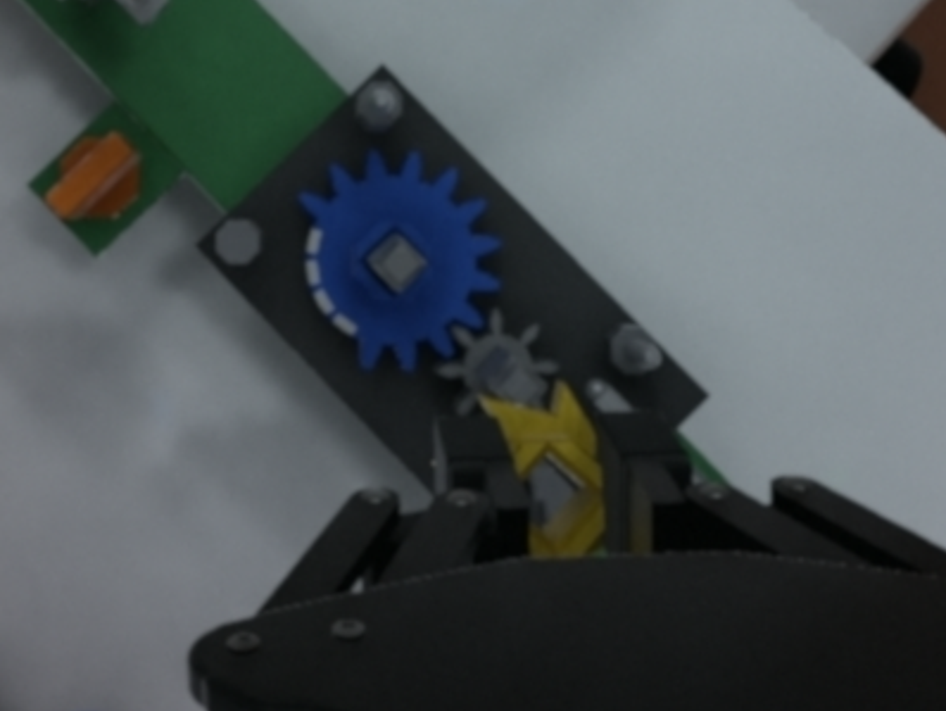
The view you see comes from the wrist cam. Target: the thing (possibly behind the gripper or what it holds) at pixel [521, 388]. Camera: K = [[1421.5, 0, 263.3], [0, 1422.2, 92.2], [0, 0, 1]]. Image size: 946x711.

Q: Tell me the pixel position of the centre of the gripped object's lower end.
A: (537, 486)
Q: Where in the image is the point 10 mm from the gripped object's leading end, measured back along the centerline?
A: (548, 495)
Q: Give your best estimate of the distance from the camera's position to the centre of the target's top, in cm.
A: 28.5 cm
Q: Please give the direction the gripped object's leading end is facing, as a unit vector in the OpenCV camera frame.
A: [0.04, 0.15, 0.99]
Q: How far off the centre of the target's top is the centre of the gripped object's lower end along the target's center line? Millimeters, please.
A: Hard to tell from nearly end-on: about 51 to 81 mm. A look from the side would settle it.
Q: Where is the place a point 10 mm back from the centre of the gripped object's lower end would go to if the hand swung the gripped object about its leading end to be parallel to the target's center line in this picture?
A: (548, 500)
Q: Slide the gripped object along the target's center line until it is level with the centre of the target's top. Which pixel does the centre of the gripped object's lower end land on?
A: (485, 424)
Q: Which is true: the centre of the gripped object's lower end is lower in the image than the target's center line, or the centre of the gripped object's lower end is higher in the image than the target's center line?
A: lower
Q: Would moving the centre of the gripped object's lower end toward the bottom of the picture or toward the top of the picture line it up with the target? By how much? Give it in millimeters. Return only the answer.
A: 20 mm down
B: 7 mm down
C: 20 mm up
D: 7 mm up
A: D
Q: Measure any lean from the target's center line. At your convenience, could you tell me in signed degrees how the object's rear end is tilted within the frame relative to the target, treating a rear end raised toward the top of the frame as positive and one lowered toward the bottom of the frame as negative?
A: +4°
